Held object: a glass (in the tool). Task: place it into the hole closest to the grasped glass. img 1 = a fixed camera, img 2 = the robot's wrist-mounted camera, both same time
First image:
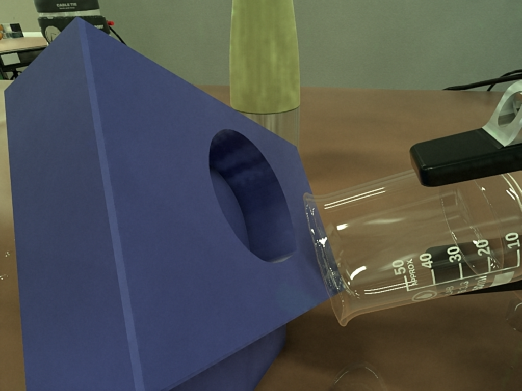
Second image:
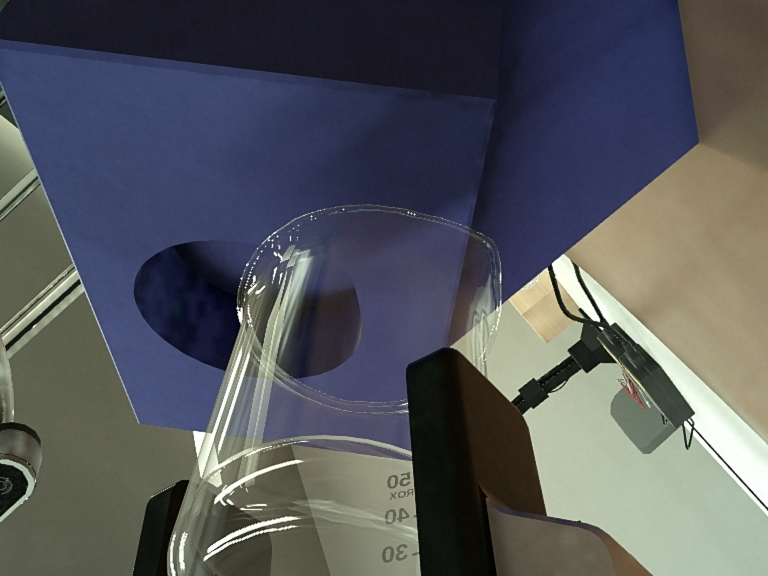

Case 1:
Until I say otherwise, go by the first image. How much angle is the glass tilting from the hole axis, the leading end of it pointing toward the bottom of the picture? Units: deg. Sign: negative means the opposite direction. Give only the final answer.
-5
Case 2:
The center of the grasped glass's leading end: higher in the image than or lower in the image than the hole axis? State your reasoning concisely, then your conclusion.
Leading end at [323, 261], hole at [259, 198]
Gap along the axis ≈ 8.6 mm
Pushed straight in, it lands at [302, 267]
Its miss has a component of 79.8 px toward the bottom of the picture
Scale that way ≈ 2.75 px/mm
Offset = 79.8 / 2.75 = 29.0 mm
Answer: lower
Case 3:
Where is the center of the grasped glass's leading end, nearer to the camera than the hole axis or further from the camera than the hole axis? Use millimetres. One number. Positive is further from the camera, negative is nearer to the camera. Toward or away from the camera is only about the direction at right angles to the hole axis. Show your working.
The first image: leading end at [323, 261], hole at [259, 198]
The second image: leading end at [377, 311], hole at [255, 315]
Let g be the gap along the axis, d the offset away from the first image's camera, and s the offset downward in the first image
s ≈ 29.0 mm
In the first image it looks 12.4 mm out along the axis: 0.9 g + 0.43 d - 0.06 s = 12.4
In the second image it looks -6.7 mm out along the axis: 0.83 g - 0.52 d - 0.21 s = -6.7
Solving: g = 8.6 mm, d = 14.9 mm
Answer: 14.9
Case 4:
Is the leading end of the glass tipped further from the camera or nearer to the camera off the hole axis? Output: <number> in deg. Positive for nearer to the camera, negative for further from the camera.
15
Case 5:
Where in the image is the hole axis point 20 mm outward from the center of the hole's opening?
[309, 176]
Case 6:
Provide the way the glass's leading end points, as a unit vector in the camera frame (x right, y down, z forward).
[-0.94, 0.28, 0.19]
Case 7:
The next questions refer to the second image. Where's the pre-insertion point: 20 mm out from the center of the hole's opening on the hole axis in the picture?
[233, 396]
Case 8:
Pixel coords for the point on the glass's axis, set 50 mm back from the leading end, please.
[352, 538]
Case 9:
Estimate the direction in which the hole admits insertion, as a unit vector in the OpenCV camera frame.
[0.12, -0.78, 0.62]
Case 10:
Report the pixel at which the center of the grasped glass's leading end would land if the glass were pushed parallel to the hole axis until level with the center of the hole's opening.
[382, 275]
